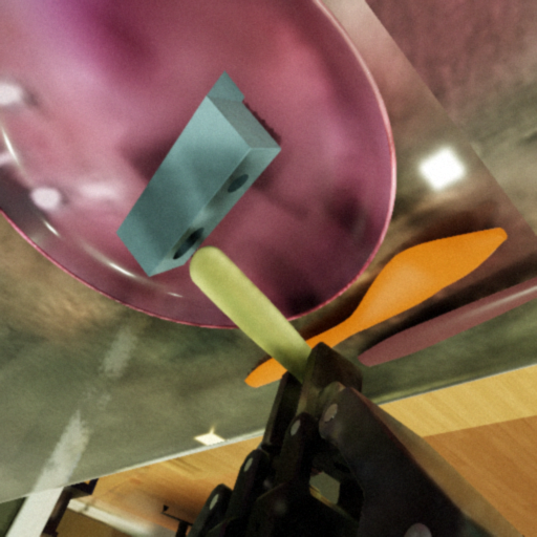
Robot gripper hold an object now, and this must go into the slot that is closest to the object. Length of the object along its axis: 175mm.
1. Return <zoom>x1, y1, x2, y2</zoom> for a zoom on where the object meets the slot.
<zoom>110, 210, 360, 460</zoom>
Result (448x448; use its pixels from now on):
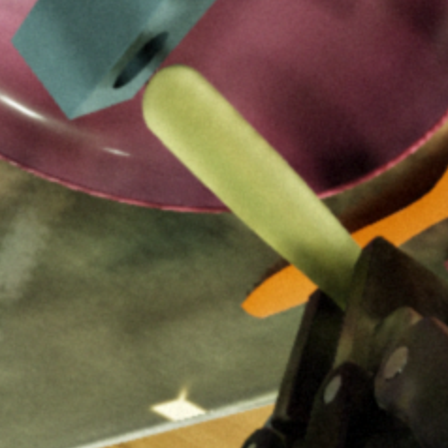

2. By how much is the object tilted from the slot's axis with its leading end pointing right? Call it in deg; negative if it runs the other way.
-6

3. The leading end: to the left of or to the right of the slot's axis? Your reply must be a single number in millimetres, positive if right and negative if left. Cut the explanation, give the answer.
-0.5
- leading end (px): [151, 79]
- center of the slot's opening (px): [140, 60]
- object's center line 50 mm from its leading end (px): [303, 233]
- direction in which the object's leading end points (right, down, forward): [-0.70, -0.69, 0.16]
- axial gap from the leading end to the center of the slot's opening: 4.5 mm
